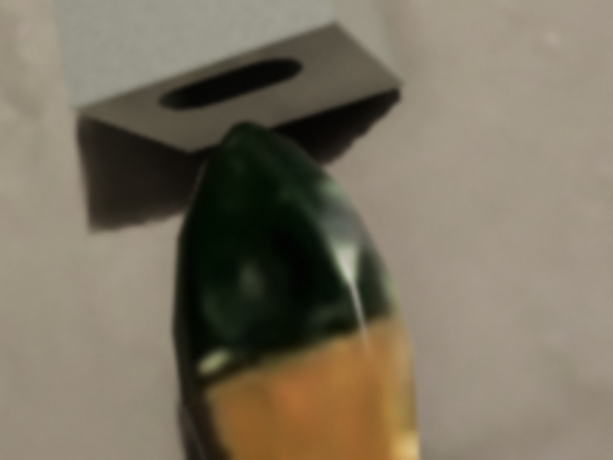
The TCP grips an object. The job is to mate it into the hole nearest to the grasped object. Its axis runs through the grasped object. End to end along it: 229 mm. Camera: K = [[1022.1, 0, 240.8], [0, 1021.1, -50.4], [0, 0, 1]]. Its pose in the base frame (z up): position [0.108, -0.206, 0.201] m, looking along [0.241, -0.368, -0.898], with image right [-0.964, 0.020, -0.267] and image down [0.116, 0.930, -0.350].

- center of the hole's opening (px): (230, 85)
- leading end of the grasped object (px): (243, 125)
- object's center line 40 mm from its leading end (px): (295, 373)
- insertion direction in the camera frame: [-0.21, -0.89, 0.41]
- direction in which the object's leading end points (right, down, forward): [-0.20, -0.89, 0.42]
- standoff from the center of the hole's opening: 7 mm
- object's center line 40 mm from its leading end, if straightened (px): (297, 373)
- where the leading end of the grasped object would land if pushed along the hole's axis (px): (235, 88)
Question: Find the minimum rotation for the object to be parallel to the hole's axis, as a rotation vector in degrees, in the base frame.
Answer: [-1, 0, 0]
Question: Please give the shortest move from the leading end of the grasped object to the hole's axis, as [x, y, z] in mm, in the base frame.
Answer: [0.1, 0.0, 2.7]
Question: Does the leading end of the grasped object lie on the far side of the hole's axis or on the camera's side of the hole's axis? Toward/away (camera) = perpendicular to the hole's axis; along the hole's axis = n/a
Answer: far side
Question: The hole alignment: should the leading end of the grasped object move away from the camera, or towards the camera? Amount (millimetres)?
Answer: towards, 3 mm
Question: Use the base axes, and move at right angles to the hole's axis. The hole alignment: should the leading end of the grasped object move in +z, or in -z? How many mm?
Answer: +z, 3 mm
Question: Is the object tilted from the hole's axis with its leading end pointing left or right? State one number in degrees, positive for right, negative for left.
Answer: 0.5
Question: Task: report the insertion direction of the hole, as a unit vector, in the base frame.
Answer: [0.20, -0.98, 0.00]
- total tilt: 0.8°
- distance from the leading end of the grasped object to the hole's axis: 3 mm
